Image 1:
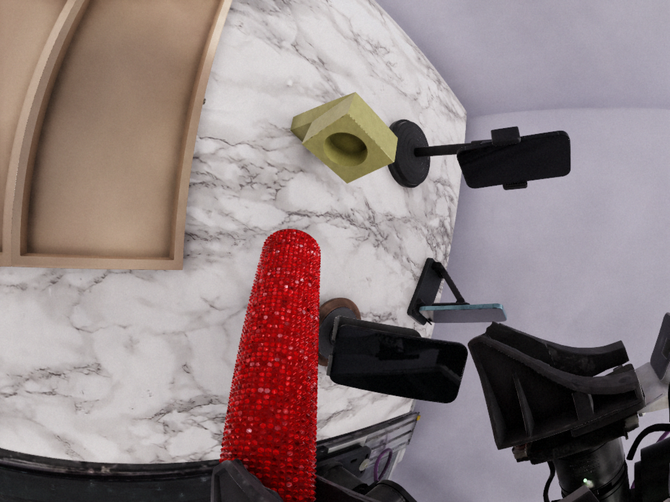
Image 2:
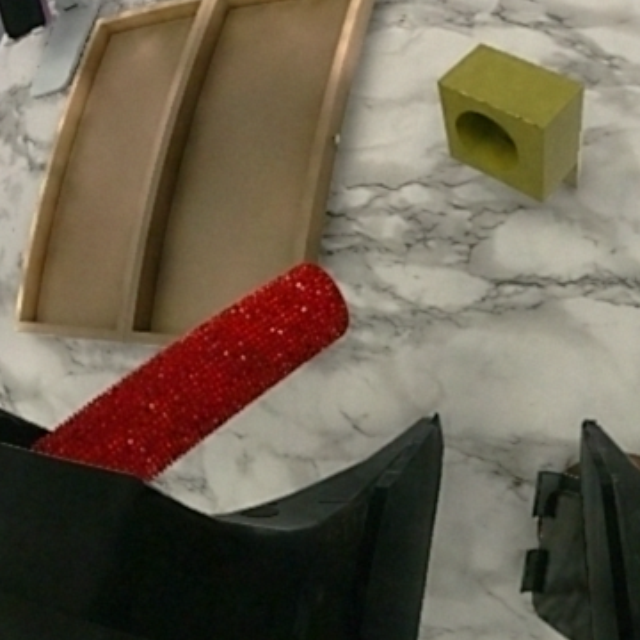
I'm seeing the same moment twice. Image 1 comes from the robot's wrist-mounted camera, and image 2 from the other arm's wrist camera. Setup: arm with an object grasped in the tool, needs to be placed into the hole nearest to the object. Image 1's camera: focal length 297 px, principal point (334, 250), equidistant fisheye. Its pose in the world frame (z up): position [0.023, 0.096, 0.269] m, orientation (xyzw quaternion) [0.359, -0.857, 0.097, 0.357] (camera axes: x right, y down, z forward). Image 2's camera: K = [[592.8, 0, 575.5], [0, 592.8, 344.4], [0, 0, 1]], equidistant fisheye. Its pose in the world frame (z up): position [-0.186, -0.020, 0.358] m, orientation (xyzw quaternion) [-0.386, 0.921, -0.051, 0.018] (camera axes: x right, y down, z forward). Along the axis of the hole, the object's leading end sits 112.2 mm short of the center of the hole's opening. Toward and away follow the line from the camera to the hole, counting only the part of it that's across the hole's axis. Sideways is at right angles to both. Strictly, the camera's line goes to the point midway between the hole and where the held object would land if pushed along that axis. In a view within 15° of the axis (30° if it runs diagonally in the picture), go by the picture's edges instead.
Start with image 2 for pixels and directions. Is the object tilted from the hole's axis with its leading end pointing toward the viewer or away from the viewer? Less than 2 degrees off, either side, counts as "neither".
away
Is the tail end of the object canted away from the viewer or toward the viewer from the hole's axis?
toward
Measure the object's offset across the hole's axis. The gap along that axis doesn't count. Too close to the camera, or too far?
Too far.
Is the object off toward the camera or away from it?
away
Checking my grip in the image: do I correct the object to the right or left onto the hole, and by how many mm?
Right, 8.9 mm
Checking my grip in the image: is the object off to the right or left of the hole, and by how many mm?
Left, 8.9 mm
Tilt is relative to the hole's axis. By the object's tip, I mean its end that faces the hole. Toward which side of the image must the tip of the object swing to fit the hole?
Left
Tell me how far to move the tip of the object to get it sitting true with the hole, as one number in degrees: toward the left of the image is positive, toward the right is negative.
16°
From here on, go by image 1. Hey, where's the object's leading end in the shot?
(291, 249)
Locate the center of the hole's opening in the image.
(345, 150)
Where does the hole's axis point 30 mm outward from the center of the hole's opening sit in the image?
(337, 173)
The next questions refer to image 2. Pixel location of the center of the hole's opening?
(486, 141)
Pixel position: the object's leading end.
(324, 297)
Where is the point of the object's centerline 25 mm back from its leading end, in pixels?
(283, 324)
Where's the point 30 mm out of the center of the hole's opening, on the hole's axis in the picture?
(450, 180)
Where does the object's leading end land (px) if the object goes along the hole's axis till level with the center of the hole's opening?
(466, 138)
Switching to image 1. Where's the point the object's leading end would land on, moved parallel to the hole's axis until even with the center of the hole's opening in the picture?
(330, 142)
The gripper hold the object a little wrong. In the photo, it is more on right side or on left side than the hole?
Left side
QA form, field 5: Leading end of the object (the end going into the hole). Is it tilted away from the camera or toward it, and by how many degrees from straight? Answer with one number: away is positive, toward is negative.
22°
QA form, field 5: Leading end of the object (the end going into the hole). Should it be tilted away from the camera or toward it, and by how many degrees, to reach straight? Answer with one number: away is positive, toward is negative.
-22°
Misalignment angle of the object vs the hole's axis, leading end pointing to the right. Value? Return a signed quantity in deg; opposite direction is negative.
-8
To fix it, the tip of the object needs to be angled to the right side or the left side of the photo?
It needs to be angled to the right side.
